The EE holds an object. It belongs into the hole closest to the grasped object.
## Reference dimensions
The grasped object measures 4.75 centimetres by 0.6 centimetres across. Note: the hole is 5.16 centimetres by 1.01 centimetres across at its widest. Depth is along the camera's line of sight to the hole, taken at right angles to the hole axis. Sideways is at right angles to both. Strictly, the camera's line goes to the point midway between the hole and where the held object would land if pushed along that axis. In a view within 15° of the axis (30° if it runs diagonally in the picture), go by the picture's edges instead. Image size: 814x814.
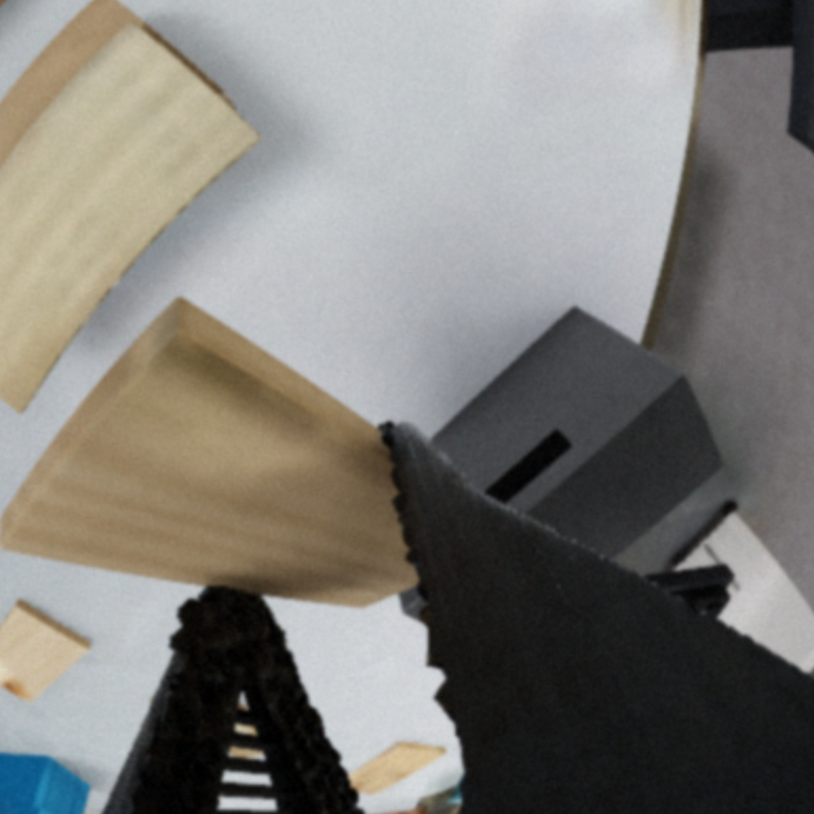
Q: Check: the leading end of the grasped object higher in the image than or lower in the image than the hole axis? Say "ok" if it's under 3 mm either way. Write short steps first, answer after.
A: Leading end at (429, 568), hole at (497, 494)
Gap along the axis ≈ 9.5 mm
Pushed straight in, it lands at (451, 582)
Its miss has a component of 98.3 px down in the image
Scale that way ≈ 3.51 px/mm
Offset = 98.3 / 3.51 = 28.0 mm
=> Lower
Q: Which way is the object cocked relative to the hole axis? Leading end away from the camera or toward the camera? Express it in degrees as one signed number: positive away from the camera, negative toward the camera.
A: 26
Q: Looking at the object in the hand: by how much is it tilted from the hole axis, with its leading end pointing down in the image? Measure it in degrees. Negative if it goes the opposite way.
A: -3
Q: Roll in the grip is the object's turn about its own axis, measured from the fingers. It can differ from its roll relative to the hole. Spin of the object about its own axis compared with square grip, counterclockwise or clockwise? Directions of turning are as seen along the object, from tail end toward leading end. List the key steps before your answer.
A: Across its leading end, its midline runs from (426, 558) to (433, 579)
Square in the fingers, that would run from (424, 559) to (434, 578)
So it's rolled about 11° clockwise
=> Clockwise
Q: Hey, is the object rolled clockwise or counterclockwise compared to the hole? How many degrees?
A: 11 deg clockwise
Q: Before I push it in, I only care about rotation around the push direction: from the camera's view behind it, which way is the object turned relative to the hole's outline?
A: Clockwise
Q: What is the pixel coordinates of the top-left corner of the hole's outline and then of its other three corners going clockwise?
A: (430, 537), (557, 427), (572, 445), (438, 559)
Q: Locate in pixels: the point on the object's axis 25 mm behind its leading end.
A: (383, 554)
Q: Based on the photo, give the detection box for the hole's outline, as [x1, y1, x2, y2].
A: [430, 427, 572, 559]
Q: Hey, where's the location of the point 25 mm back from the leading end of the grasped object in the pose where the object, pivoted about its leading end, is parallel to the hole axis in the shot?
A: (361, 526)
